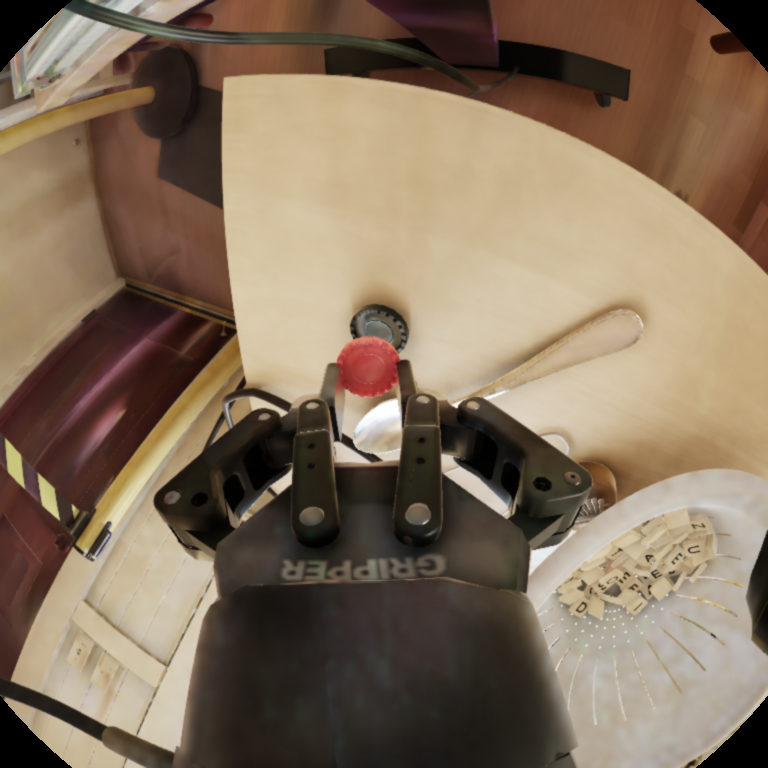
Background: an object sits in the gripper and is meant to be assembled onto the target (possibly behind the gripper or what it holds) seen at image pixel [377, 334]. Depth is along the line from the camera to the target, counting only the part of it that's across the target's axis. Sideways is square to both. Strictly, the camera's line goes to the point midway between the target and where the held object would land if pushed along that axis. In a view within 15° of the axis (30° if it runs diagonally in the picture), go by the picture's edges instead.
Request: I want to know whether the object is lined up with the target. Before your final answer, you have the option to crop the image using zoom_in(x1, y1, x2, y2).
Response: zoom_in(320, 280, 440, 400)
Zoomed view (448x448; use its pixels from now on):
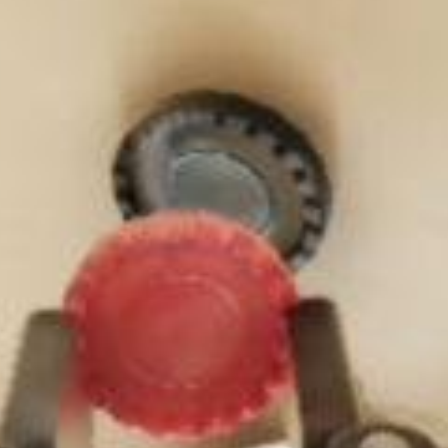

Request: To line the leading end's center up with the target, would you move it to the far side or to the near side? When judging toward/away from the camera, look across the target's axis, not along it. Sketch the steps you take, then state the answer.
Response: Leading end at (181, 318), target at (214, 205)
Gap along the axis ≈ 18.5 mm
Pushed straight on, it lands at (225, 235)
Its miss has a component of 21.5 px to the far side
Scale that way ≈ 5.22 px/mm
Offset = 21.5 / 5.22 = 4.1 mm
Final answer: near side

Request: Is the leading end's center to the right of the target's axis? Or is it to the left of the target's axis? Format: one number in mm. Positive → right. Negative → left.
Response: 3.4

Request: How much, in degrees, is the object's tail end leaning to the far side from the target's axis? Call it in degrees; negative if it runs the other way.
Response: -24

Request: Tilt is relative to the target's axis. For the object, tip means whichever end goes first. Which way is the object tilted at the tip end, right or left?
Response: Left

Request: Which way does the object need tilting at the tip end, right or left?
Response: Right

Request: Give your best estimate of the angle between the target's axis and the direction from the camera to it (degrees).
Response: 42 deg

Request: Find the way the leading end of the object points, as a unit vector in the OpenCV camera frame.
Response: [-0.06, -0.50, 0.87]

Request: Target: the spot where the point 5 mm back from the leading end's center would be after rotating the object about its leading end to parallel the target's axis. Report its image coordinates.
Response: (167, 343)
